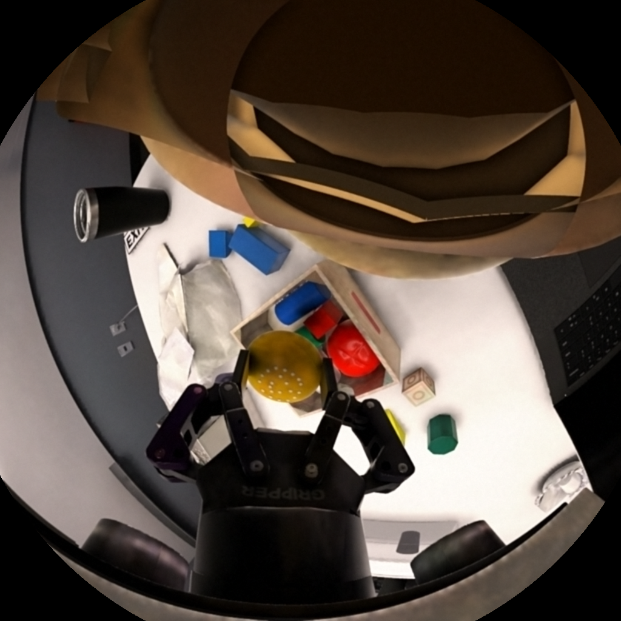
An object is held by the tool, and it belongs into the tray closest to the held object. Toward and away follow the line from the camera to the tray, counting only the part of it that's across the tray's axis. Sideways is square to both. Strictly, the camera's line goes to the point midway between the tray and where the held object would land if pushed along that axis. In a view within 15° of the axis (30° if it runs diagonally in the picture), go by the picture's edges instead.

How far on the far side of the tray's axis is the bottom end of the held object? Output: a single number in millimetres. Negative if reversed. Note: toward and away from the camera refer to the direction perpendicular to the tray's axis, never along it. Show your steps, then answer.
Leading end at (284, 364), tray at (306, 356)
Gap along the axis ≈ 35.7 mm
Pushed straight in, it lands at (300, 345)
Its miss has a component of 5.5 px towards the camera
Scale that way ≈ 0.83 px/mm
Offset = 5.5 / 0.83 = 6.6 mm
Answer: -6.6
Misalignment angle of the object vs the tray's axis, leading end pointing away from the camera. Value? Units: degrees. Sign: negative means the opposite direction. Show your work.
If it were straight, the object would be seen about 43° from end-on
It's seen about 35° from end-on
Its back end leans 43 - 35 = 8° towards the camera, so its leading end points away from the camera
Answer: 8
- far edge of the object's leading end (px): (267, 388)
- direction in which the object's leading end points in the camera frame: [0.10, -0.34, 0.94]
